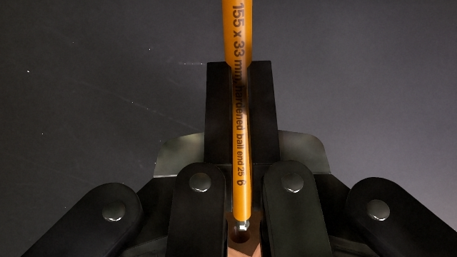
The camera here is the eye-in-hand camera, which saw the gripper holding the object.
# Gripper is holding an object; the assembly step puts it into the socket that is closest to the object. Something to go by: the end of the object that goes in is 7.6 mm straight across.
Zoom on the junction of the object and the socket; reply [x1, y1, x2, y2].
[200, 157, 300, 257]
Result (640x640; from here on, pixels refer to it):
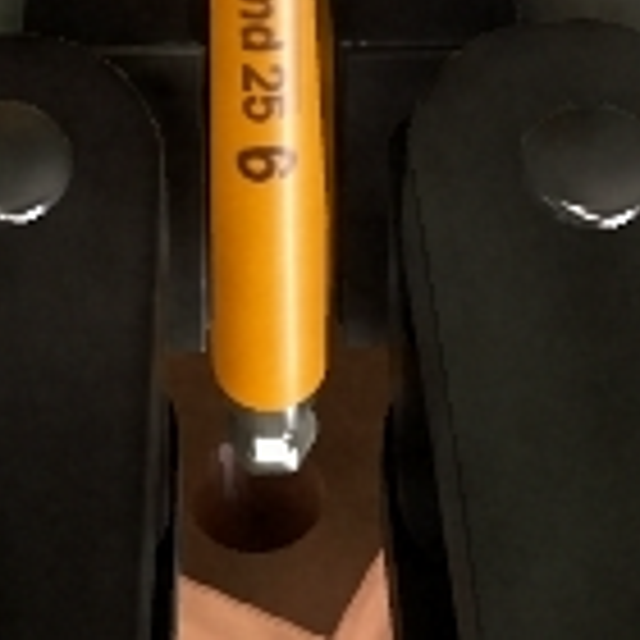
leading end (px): (271, 443)
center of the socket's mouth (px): (256, 493)
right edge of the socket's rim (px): (325, 491)
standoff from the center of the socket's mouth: 17.2 mm
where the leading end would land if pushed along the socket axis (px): (276, 581)

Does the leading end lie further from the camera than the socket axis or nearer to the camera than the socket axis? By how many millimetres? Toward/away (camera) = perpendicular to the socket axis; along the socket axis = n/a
7.7 mm nearer

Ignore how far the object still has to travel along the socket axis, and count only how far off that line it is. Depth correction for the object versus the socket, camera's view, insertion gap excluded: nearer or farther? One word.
farther

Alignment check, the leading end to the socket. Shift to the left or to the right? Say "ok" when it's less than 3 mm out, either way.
ok

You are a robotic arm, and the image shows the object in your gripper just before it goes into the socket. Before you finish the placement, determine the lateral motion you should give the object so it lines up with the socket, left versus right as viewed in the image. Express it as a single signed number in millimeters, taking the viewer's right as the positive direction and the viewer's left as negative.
-1.3 mm

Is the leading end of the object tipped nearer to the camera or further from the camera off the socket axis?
further

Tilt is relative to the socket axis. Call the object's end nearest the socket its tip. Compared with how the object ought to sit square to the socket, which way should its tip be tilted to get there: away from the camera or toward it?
Toward it
